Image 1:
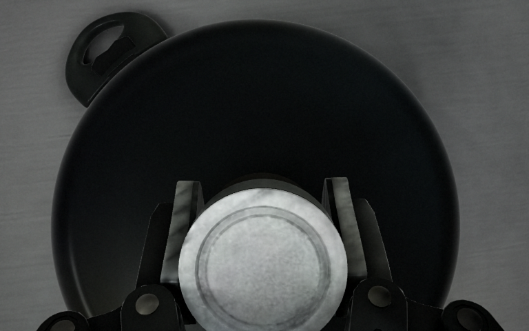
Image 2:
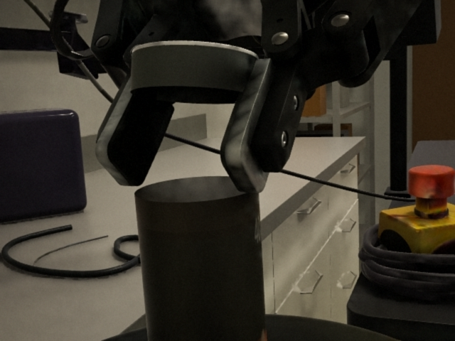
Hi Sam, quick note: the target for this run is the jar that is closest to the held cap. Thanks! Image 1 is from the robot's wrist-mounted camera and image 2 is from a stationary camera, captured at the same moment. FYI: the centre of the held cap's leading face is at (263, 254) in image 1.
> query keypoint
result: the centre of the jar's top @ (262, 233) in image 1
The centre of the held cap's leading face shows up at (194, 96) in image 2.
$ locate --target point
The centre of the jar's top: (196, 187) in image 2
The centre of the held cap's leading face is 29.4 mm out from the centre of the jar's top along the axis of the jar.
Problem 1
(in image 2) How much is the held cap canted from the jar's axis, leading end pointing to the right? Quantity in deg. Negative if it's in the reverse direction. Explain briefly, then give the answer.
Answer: Leading end at (194, 96)
10 mm back along its center line: (195, 64)
If it were straight, that would be at (192, 64)
The difference has a component of 3.2 px to the right
At about 3.13 px/mm, that's 3.2 / 3.13 = 1.0 mm
Its back end leans asin(1.0 / 10) = 6° that way, so its leading end points to the left
Answer: -6
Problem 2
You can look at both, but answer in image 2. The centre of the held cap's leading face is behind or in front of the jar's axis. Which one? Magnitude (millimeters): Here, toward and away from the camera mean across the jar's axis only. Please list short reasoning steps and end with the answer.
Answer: Leading end at (194, 96), jar at (196, 187)
Gap along the axis ≈ 29.4 mm
Pushed straight on, it lands at (199, 185)
Its miss has a component of 1.4 px away from the viewer
Scale that way ≈ 0.59 px/mm
Offset = 1.4 / 0.59 = 2.4 mm
Answer: behind, 2.4 mm
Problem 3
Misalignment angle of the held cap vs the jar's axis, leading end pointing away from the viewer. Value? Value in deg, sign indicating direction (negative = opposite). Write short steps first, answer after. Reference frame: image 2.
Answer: If it were straight, the held cap would be seen about 88° from end-on
It's seen about 98° from end-on
Its back end leans 98 - 88 = 10° away from the viewer, so its leading end points toward the viewer
Answer: -10
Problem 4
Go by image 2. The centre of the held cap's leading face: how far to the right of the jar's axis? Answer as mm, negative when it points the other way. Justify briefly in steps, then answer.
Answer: Leading end at (194, 96), jar at (196, 187)
Gap along the axis ≈ 29.4 mm
Pushed straight on, it lands at (199, 185)
Its miss has a component of 3.1 px to the right
Scale that way ≈ 3.06 px/mm
Offset = 3.1 / 3.06 = 1.0 mm
Answer: 1.0
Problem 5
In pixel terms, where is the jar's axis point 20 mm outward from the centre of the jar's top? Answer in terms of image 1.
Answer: (262, 240)
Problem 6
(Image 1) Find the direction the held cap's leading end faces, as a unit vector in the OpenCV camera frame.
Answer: [0.00, -0.14, 0.99]
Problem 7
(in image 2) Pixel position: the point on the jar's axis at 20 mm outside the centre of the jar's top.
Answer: (192, 126)
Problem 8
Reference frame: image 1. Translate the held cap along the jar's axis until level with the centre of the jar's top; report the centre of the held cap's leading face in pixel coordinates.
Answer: (263, 241)
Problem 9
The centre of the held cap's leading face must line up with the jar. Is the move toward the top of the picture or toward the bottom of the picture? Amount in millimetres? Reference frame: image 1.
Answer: up, 2.5 mm
